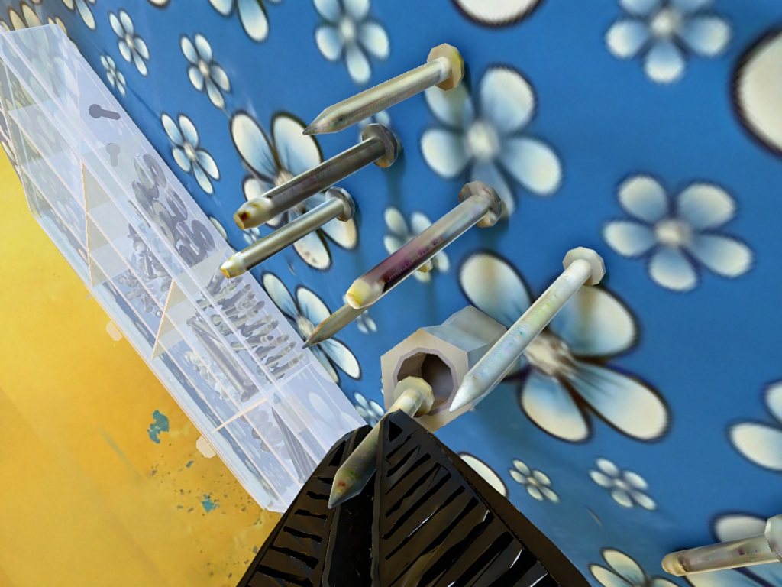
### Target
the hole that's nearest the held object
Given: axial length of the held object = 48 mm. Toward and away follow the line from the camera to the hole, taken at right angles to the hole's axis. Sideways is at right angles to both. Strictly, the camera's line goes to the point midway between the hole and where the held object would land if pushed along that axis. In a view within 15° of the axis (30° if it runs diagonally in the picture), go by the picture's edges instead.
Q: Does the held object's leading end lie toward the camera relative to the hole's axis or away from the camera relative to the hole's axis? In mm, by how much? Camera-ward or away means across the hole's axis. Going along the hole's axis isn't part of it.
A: Away, 2.7 mm

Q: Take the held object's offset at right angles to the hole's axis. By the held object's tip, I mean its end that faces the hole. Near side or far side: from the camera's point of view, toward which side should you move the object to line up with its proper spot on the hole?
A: Near side
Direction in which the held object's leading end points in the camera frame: [0.29, -0.13, 0.95]
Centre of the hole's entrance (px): (424, 381)
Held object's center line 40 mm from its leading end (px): (352, 477)

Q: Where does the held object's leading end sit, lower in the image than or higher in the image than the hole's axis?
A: Lower

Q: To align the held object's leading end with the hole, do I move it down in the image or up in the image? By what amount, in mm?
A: Up, 1.6 mm
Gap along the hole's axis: 1.3 mm
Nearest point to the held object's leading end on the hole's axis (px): (423, 382)

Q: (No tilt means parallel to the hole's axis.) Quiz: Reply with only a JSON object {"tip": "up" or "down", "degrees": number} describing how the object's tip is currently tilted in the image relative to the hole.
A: {"tip": "up", "degrees": 9.6}

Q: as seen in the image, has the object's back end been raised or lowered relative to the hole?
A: it's been lowered.
